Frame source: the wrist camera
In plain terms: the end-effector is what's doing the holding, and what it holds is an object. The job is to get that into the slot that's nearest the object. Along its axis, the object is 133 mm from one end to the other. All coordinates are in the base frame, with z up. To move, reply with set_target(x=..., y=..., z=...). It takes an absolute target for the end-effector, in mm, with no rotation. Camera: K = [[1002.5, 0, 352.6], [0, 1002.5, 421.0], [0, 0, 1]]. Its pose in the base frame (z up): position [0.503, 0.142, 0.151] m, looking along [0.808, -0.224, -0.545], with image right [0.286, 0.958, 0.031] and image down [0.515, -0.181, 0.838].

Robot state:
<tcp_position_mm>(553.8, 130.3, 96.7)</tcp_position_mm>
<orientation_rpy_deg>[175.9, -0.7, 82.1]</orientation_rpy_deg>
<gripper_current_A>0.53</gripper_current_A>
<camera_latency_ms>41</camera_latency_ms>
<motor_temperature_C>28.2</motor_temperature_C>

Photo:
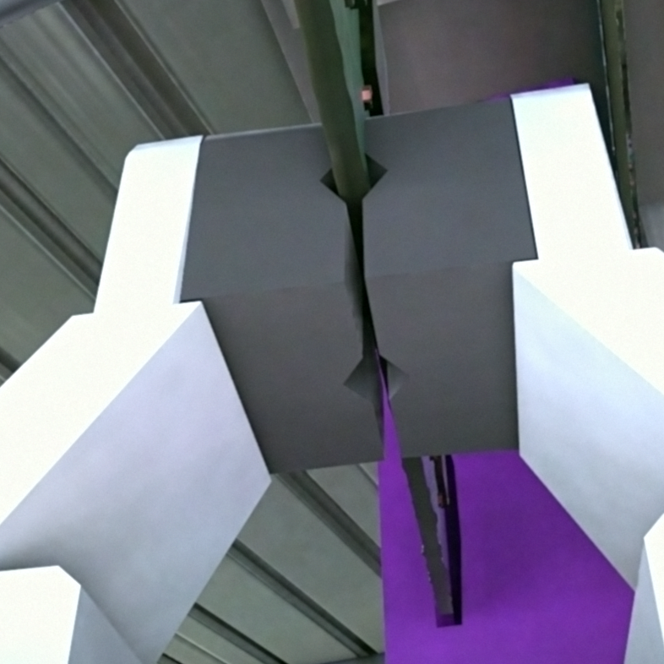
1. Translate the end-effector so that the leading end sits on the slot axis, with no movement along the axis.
set_target(x=553.8, y=130.1, z=96.3)
